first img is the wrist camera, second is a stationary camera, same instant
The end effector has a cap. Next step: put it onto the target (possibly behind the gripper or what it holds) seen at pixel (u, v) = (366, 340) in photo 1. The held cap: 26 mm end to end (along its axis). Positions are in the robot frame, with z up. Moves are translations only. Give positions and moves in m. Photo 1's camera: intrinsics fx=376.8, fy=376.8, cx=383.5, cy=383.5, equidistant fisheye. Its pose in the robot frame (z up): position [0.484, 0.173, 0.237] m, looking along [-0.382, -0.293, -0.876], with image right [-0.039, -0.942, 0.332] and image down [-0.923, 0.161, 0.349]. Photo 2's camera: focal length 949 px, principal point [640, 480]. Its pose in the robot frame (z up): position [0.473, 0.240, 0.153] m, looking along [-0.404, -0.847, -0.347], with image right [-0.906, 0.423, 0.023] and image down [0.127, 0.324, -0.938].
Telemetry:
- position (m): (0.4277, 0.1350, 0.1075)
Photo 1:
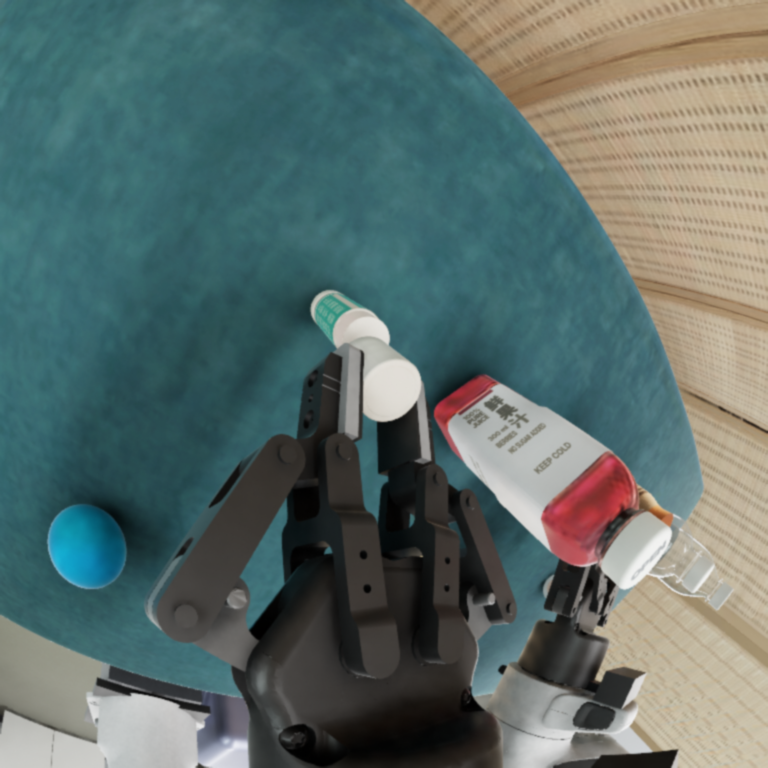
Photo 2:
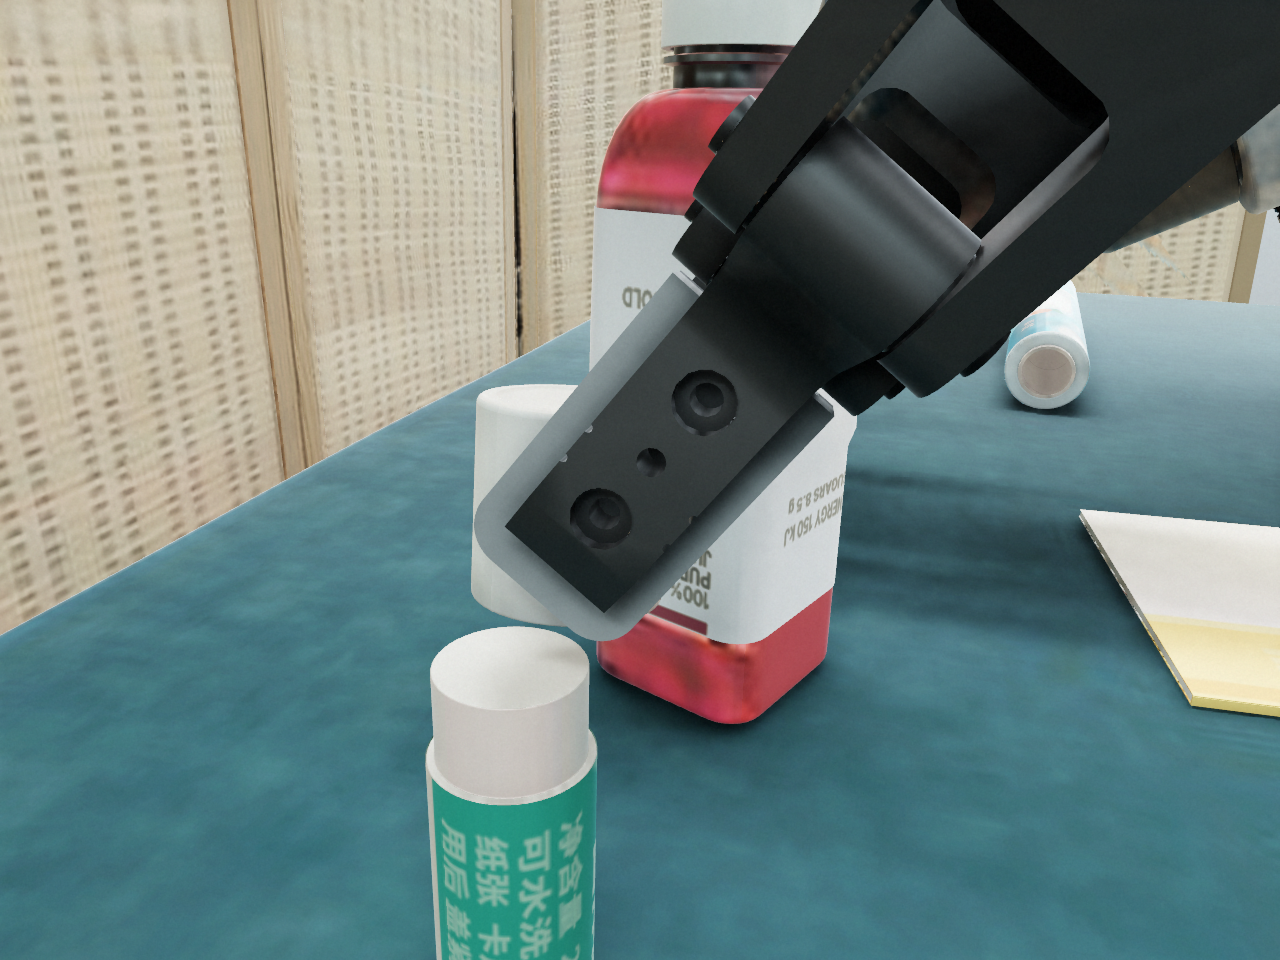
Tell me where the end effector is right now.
(0.4277, 0.1350, 0.1075)

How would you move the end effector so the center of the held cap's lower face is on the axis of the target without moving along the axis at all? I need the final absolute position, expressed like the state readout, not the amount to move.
(0.4342, 0.1299, 0.1075)
